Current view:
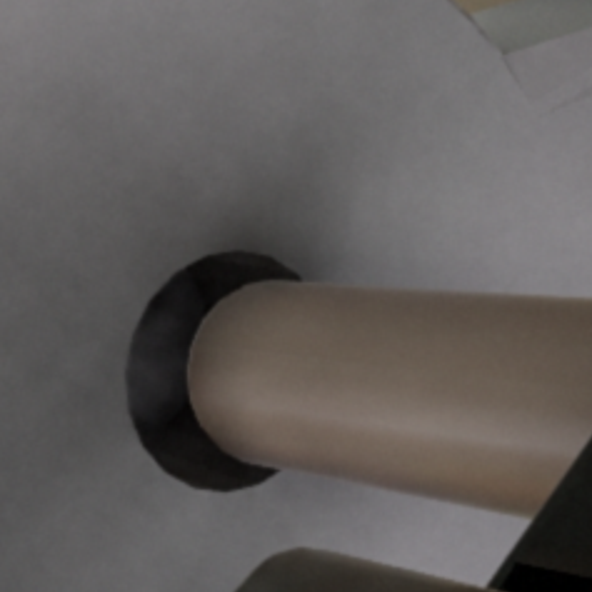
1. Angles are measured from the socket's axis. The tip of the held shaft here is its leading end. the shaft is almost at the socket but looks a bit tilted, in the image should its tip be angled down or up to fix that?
its tip should be angled up.
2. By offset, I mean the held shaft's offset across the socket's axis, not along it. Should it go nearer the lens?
Yes
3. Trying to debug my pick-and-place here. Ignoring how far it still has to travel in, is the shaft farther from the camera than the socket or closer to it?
Farther
